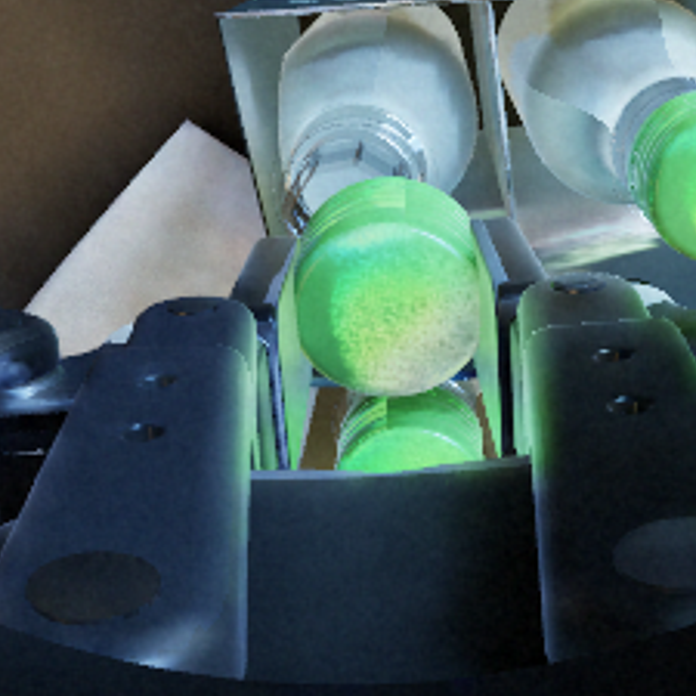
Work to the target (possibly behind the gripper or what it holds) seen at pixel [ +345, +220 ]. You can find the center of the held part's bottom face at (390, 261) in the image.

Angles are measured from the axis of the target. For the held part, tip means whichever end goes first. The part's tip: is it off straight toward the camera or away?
Toward, by 3°.

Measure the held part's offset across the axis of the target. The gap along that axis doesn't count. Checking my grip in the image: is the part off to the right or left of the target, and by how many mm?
Right, 7.4 mm

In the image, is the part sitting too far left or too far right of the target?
Right
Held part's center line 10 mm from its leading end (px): (388, 290)
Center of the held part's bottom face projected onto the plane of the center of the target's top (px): (393, 227)
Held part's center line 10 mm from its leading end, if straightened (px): (387, 287)
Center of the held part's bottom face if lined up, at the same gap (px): (337, 254)
